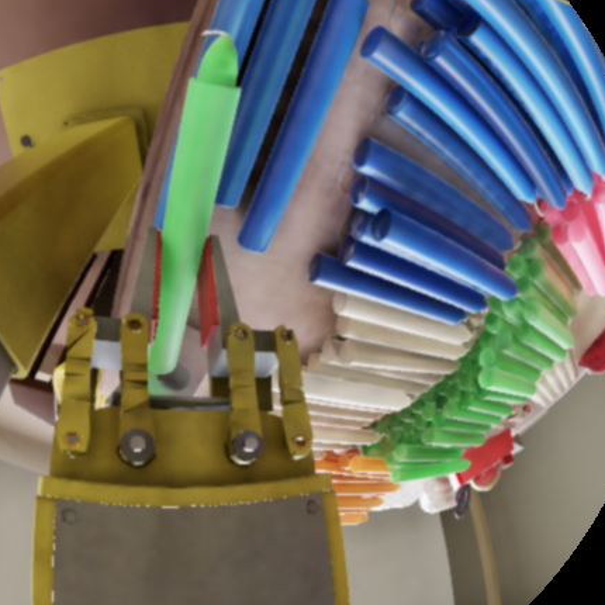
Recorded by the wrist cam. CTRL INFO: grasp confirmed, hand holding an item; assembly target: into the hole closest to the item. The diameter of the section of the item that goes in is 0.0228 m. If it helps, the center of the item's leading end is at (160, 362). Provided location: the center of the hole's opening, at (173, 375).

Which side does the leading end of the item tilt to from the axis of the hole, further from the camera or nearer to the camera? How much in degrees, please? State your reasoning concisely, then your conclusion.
Leading end at (160, 362)
50 mm back along its center line: (169, 311)
If it were straight, that would be at (176, 314)
The difference has a component of 0.9 px further from the camera
At about 1.12 px/mm, that's 0.9 / 1.12 = 0.8 mm
Its rear end leans asin(0.8 / 50) = 1° that way, so its leading end points nearer to the camera
Final answer: nearer, 1°

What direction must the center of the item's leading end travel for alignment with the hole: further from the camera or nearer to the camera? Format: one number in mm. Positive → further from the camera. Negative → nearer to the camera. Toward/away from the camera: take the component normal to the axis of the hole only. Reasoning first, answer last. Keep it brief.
Leading end at (160, 362), hole at (173, 375)
Gap along the axis ≈ 16.1 mm
Pushed straight in, it lands at (155, 374)
Its miss has a component of 5.2 px nearer to the camera
Scale that way ≈ 1.05 px/mm
Offset = 5.2 / 1.05 = 5.0 mm
Final answer: 5.0

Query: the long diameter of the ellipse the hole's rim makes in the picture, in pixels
35 px

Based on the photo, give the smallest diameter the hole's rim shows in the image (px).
28 px

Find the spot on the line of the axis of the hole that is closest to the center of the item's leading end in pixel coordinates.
(178, 363)
